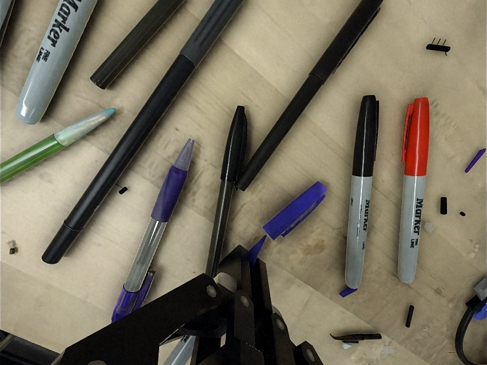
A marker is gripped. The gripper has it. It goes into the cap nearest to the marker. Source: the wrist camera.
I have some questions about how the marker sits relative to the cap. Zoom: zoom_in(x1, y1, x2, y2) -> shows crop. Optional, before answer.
zoom_in(200, 180, 300, 280)
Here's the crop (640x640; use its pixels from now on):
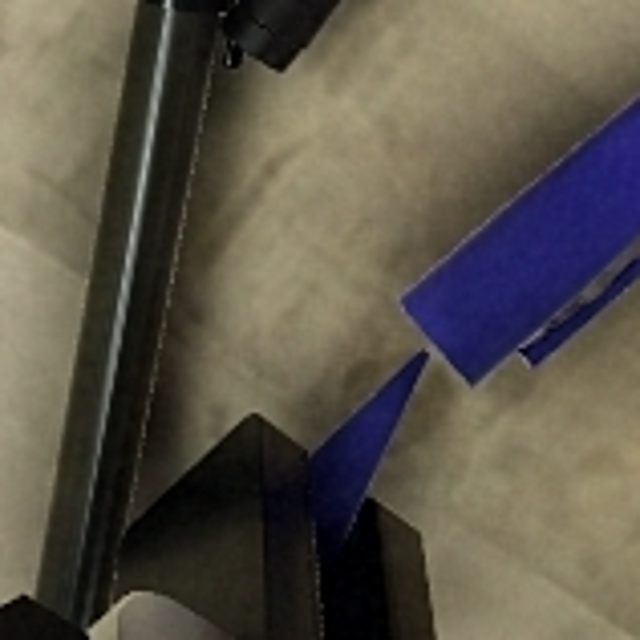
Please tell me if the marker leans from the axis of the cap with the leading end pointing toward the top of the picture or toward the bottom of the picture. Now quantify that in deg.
up, 13 deg
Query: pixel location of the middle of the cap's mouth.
(434, 344)
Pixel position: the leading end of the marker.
(425, 351)
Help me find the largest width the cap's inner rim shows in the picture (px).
93 px
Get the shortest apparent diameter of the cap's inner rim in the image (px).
0 px
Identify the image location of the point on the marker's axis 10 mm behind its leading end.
(366, 433)
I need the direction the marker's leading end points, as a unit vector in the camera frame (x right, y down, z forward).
[0.60, -0.79, 0.13]
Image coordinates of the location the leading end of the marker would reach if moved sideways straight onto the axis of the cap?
(426, 351)
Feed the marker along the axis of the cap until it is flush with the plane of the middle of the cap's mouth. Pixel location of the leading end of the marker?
(434, 343)
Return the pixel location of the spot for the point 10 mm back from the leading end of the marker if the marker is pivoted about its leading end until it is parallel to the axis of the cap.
(350, 417)
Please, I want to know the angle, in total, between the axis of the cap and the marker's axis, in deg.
13 deg
